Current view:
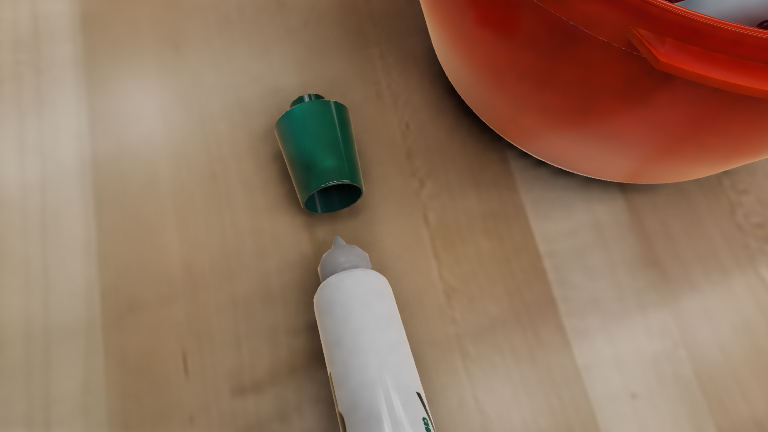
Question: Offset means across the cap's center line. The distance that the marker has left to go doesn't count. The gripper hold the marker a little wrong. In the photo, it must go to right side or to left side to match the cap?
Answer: Right side
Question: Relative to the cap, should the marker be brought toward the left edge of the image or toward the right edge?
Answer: It should be brought toward the right edge.
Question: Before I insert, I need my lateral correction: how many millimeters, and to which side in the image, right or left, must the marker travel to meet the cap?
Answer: 2 mm, right
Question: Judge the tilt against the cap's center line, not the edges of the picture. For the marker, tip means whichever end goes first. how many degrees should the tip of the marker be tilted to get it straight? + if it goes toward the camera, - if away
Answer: +14°
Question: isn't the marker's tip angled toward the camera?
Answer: no
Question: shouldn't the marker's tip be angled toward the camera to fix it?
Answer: yes
